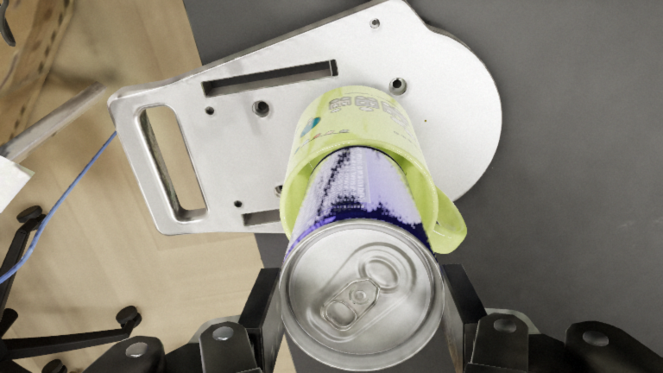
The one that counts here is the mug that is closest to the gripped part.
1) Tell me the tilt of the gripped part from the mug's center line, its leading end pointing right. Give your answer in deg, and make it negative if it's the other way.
1

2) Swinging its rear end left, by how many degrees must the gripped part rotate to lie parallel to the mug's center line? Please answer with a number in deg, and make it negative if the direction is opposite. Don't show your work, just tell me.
-1

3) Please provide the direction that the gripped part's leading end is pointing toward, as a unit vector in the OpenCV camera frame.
[0.04, -0.29, 0.96]

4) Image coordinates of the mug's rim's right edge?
[433, 208]

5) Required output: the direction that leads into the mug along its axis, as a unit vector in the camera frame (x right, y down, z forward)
[0.01, -0.48, 0.88]

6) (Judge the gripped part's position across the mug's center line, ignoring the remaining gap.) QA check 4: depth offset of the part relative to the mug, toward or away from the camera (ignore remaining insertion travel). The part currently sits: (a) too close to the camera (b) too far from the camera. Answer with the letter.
a

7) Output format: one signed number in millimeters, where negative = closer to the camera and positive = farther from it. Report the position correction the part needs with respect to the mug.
16.9

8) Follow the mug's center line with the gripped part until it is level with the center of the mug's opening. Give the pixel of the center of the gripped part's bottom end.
[357, 185]

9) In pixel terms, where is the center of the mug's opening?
[358, 213]

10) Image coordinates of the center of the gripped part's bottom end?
[357, 194]

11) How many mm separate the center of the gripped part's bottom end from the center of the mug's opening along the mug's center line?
9.6 mm

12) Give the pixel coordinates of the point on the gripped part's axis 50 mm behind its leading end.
[358, 232]

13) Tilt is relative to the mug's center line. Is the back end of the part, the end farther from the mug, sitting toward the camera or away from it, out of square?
Toward the camera

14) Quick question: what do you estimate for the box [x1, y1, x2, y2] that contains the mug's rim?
[284, 145, 433, 271]

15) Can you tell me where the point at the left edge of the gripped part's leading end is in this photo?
[306, 198]

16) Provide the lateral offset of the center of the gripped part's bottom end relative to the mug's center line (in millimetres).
16.9 mm
